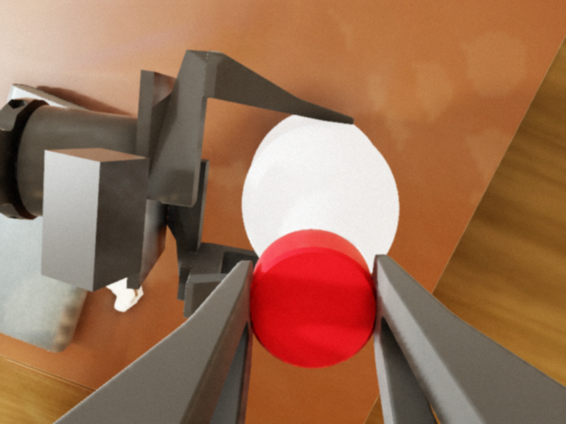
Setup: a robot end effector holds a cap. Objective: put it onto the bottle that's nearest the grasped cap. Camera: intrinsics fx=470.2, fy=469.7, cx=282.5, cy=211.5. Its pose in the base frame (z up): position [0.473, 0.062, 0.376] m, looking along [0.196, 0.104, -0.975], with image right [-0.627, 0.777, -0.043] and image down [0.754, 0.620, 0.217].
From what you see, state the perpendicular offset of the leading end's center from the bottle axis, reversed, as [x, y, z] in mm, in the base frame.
[-2.5, 5.2, 0.0]
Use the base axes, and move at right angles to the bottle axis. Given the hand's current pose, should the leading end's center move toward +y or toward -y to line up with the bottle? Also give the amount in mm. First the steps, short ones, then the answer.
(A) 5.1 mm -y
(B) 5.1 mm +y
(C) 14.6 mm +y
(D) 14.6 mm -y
Move to the right ≈ 5.4 mm, along [-0.71, 0.70, 0.00]
Move further from the camera ≈ 1.9 mm, along [0.70, 0.71, 0.00]
y: 5.4 × 0.7 + 1.9 × 0.71 = 5.1 mm
Answer: B
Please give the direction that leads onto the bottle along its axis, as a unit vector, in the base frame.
[0.00, 0.00, -1.00]
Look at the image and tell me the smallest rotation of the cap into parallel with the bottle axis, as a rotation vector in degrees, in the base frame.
[1, 0, 0]
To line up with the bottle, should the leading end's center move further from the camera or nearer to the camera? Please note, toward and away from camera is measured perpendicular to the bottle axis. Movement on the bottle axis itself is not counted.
Further
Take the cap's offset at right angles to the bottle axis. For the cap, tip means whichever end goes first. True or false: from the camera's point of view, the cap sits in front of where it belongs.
True
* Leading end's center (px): (311, 285)
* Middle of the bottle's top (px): (329, 270)
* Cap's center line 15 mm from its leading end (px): (313, 310)
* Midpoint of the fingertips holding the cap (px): (312, 278)
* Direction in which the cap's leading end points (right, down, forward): [0.03, -0.23, 0.97]
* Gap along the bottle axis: 16.2 mm
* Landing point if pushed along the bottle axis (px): (310, 265)
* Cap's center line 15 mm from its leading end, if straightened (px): (312, 309)
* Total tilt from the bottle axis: 1 deg
